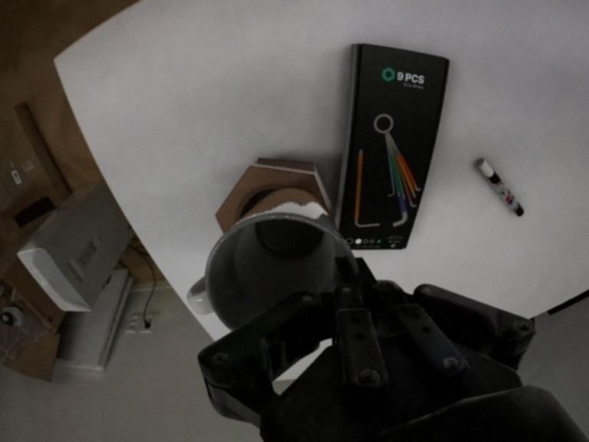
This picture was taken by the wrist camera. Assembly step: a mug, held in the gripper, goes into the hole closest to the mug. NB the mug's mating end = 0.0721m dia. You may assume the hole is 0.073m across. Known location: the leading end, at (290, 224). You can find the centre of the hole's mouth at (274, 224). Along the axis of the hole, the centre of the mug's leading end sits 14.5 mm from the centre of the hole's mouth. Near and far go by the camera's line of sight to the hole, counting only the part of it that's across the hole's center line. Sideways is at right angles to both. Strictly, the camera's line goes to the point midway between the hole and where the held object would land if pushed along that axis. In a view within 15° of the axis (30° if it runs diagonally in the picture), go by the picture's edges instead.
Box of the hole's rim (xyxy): [239, 189, 310, 258]
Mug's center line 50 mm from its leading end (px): (287, 242)
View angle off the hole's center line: 18°
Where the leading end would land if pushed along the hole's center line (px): (291, 220)
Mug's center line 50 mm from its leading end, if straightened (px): (283, 241)
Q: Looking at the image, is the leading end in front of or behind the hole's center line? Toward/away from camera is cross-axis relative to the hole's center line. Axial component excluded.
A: In front
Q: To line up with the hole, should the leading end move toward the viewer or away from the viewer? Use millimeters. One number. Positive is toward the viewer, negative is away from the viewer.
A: -11.7
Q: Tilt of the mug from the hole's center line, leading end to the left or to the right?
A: Left
